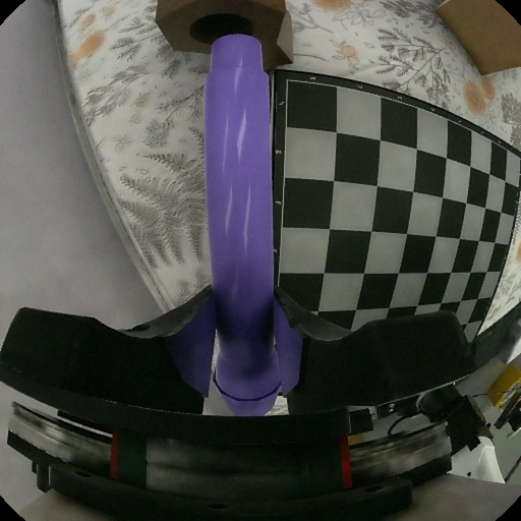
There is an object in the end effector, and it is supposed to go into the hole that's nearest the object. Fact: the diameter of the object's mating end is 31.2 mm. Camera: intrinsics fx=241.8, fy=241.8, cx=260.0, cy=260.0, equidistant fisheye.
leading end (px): (236, 45)
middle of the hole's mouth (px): (221, 30)
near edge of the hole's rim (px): (221, 13)
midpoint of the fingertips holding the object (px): (243, 283)
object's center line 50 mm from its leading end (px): (237, 133)
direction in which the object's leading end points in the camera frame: [-0.02, -0.94, -0.35]
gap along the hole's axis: 14.6 mm
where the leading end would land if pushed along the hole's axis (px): (236, 24)
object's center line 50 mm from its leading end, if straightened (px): (237, 133)
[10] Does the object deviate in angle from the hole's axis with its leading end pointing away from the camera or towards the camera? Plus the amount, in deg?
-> away, 1 deg
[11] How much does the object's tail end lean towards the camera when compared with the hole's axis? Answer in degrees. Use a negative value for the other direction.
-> 1
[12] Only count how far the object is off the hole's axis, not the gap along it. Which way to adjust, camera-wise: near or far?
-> Far.
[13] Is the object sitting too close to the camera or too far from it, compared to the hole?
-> Too close
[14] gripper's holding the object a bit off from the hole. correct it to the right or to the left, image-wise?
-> to the left
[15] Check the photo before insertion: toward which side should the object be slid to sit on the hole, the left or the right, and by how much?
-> The left, 7.8 mm
